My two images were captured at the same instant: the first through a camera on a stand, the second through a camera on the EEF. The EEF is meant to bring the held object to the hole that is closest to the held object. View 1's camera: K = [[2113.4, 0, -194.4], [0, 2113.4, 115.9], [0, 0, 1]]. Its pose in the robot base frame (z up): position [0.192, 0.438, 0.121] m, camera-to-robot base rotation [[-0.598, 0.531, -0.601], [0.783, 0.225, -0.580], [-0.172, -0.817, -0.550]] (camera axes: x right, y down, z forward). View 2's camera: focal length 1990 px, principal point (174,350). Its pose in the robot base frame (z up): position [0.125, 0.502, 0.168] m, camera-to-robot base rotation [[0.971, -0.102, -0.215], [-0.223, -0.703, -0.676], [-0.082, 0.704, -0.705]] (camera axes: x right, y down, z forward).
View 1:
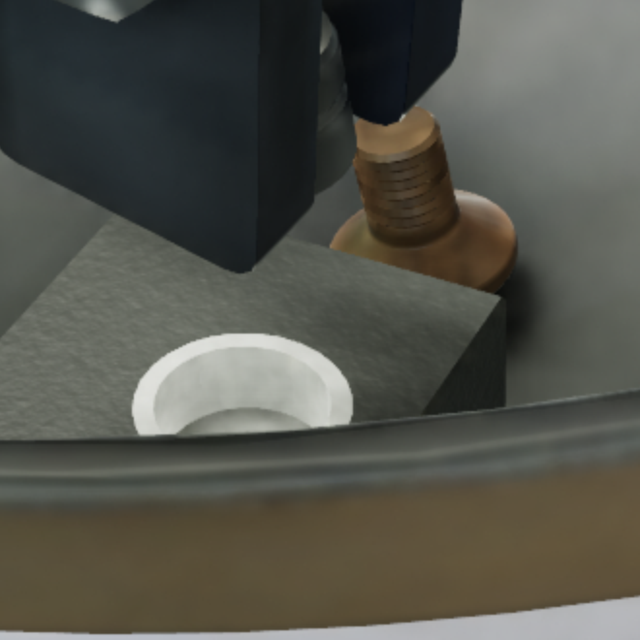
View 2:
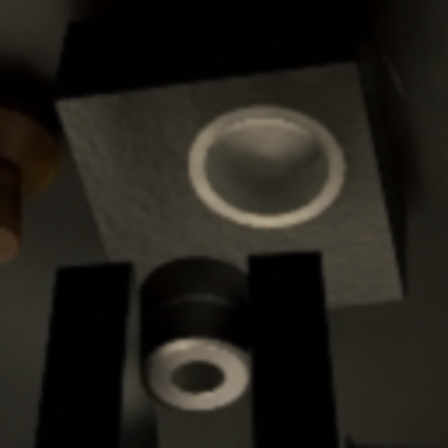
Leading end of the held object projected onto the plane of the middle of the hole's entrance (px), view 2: (211,167)
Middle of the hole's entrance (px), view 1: (241,404)
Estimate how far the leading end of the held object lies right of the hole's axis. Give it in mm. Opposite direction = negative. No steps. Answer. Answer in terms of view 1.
4
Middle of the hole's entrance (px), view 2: (266,168)
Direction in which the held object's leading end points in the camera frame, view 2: [0.00, -0.76, 0.65]
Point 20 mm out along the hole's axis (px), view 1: (223,181)
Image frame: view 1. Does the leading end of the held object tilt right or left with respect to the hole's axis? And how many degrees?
6.4° right
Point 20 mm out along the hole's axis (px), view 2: (255,306)
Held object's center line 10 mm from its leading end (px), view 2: (198,377)
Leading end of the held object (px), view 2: (197,294)
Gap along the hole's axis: 19 mm
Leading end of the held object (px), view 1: (275,158)
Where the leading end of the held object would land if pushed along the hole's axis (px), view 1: (288,362)
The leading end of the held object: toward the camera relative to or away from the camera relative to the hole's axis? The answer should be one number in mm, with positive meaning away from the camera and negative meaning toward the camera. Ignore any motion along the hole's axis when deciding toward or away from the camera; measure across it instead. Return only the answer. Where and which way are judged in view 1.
4
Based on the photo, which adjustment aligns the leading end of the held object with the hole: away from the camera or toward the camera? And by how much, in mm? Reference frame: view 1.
4 mm toward
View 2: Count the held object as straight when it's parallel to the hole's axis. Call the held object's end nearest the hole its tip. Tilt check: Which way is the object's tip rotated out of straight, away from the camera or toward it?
The tip is rotated 4.2° toward the camera.
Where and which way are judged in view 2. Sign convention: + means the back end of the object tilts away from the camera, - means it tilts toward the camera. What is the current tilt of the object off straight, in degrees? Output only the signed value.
+4.2
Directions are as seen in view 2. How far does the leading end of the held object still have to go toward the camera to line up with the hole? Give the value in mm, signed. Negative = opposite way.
1
